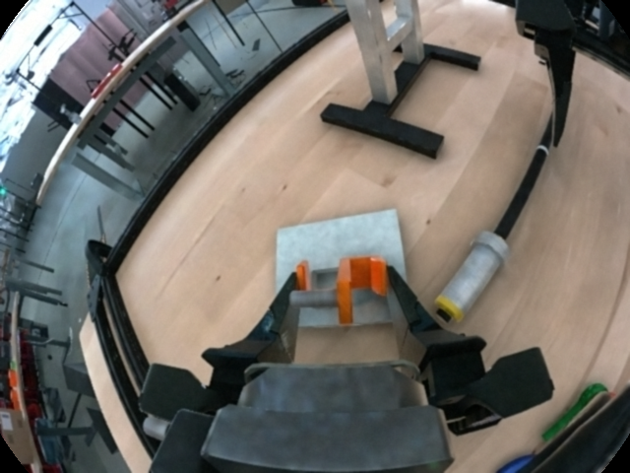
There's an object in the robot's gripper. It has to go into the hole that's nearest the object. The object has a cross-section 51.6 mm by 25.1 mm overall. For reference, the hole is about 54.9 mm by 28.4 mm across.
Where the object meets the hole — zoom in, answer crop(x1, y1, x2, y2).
crop(260, 170, 420, 330)
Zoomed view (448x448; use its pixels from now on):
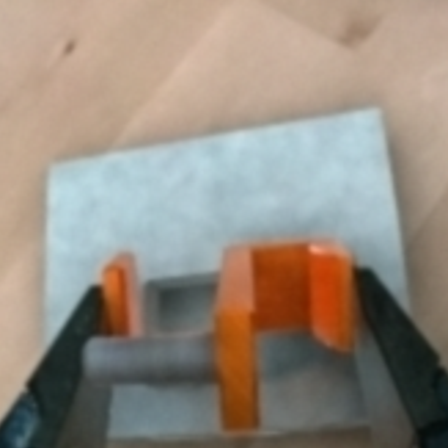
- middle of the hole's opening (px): (250, 323)
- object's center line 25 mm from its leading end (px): (225, 327)
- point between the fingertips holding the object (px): (227, 293)
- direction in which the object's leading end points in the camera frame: [0.12, -0.08, 0.99]
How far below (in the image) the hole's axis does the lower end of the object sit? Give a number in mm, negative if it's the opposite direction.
-4.5
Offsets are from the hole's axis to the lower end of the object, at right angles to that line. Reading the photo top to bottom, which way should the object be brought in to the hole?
Toward the bottom
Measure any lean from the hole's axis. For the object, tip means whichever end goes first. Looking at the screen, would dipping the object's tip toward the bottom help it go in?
Yes
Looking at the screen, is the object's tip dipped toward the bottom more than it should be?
No
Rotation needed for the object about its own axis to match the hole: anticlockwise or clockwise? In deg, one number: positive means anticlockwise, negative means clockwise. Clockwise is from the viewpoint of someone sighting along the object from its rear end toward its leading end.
3
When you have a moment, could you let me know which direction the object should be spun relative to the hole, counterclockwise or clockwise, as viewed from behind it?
Counterclockwise
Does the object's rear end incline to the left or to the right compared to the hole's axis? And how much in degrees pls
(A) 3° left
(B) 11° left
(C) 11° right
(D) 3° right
C
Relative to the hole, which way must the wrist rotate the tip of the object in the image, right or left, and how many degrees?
Right, 11 degrees
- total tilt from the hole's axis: 28°
